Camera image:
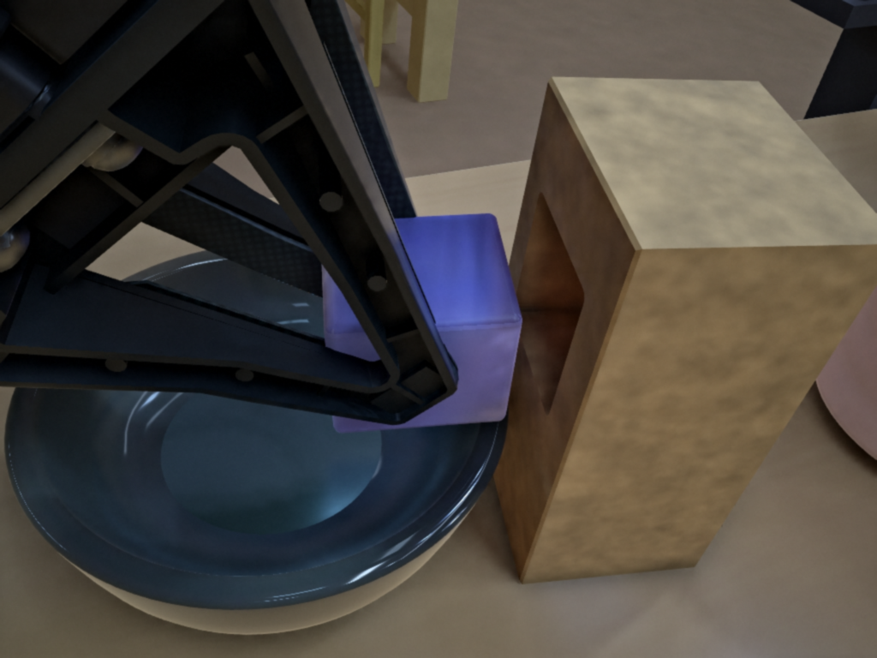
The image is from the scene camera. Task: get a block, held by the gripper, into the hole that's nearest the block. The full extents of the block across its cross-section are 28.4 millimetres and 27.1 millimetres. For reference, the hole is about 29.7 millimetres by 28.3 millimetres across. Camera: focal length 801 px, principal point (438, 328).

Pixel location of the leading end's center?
(501, 317)

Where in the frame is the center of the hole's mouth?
(543, 304)

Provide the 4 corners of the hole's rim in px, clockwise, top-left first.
(540, 188), (586, 295), (547, 419), (512, 310)

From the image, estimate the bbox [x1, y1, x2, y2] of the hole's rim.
[512, 188, 586, 419]

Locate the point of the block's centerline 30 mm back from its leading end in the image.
(335, 328)

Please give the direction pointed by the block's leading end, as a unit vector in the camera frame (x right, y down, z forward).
[0.99, -0.06, 0.11]

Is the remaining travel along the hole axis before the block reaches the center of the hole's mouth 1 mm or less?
no

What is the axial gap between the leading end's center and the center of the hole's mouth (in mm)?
6 mm

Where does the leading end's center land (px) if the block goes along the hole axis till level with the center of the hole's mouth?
(535, 316)

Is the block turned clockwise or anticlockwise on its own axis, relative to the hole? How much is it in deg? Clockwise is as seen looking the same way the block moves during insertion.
clockwise, 3°

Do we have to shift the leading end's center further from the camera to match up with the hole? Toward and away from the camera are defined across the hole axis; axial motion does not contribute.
no

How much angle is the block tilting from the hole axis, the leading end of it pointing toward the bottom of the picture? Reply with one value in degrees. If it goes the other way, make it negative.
-2

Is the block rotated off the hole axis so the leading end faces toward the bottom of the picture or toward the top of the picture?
up

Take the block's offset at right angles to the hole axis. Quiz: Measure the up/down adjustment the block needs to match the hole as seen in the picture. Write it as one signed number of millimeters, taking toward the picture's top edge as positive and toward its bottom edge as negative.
+2 mm

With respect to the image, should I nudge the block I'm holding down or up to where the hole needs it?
up

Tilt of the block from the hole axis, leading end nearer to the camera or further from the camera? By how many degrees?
nearer, 4°

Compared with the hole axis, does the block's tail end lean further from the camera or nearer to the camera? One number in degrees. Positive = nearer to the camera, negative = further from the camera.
-4

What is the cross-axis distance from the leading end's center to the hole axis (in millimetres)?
6 mm
